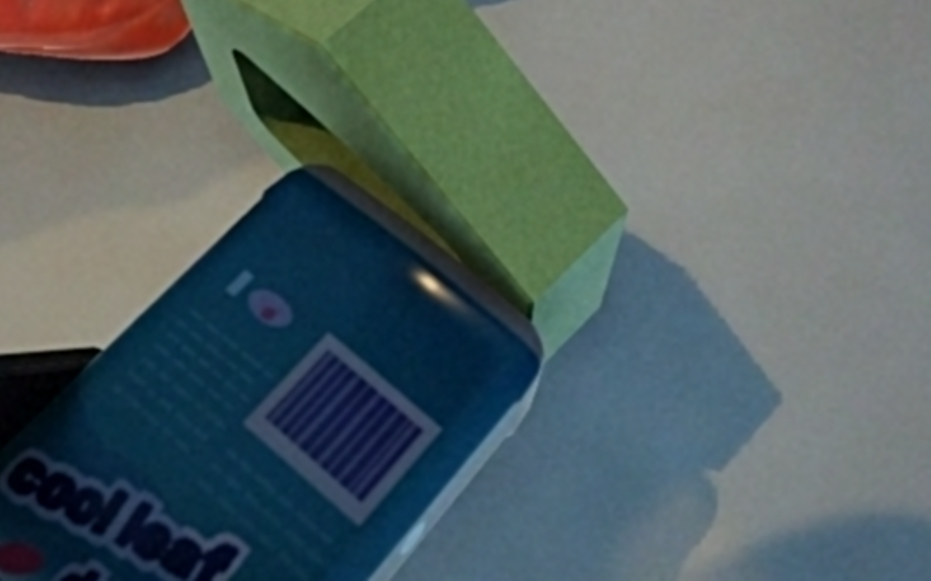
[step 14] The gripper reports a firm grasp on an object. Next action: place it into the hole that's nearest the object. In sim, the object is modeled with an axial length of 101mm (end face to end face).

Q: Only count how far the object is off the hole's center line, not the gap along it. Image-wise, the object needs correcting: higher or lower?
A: Higher

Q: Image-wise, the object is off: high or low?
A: Low

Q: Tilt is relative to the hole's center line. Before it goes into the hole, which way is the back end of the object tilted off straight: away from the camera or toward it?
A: The back end is tilted 6° toward the camera.

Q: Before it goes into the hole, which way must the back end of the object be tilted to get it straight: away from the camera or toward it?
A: The back end must be tilted 6° away from the camera.

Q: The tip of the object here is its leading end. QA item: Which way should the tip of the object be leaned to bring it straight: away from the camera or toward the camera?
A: The tip should be leaned 6° toward the camera.

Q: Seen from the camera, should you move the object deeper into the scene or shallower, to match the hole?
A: Deeper

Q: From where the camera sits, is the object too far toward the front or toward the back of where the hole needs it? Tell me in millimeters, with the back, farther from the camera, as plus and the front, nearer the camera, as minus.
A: -18.3 mm

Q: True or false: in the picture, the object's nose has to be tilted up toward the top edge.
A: False

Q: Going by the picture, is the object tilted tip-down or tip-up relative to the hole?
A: tip-up
